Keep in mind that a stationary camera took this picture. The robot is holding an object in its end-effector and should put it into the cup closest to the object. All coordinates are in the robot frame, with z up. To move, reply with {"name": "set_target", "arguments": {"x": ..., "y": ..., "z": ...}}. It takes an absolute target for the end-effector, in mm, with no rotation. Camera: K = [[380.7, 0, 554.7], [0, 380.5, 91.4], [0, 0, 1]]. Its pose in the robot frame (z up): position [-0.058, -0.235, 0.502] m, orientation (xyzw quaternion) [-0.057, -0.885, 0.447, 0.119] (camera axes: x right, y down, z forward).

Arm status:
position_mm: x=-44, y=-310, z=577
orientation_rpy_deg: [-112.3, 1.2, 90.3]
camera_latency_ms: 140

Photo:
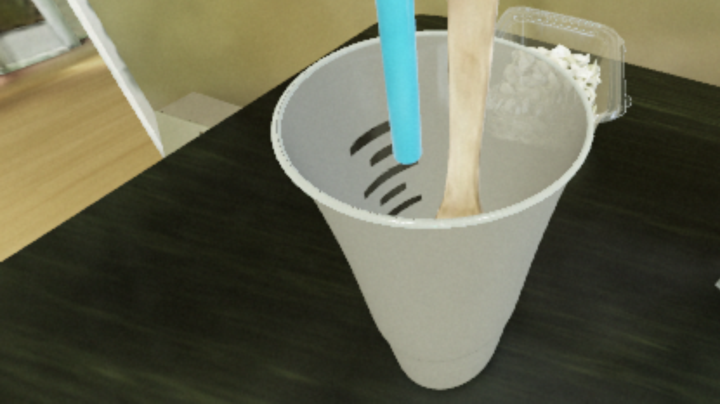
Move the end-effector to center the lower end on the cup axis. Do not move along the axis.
{"name": "set_target", "arguments": {"x": -54, "y": -338, "z": 577}}
